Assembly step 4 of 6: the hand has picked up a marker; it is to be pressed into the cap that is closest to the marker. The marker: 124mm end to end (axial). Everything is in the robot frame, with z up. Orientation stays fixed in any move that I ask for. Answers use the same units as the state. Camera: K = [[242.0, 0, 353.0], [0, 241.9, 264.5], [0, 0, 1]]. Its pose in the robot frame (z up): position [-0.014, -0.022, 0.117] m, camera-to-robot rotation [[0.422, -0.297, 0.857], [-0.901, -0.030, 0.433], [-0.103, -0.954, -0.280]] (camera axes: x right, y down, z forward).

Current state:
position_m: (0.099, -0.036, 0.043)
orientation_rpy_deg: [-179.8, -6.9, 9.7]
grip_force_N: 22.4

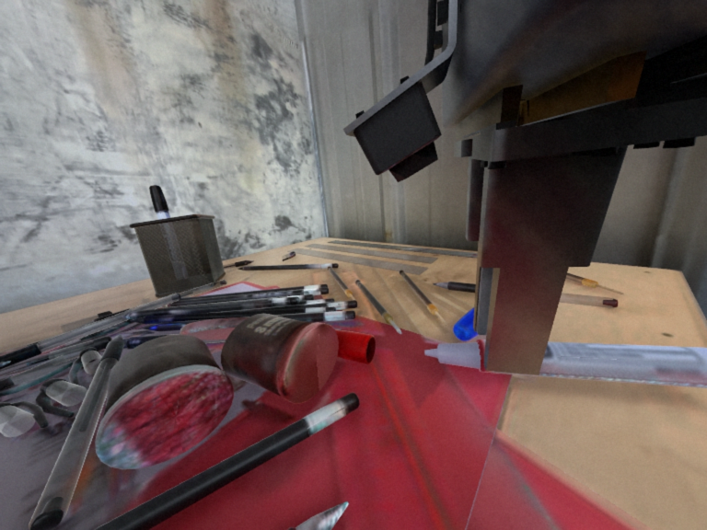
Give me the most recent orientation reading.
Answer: [-179.8, -6.9, 9.7]
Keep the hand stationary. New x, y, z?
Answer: (0.099, -0.036, 0.043)
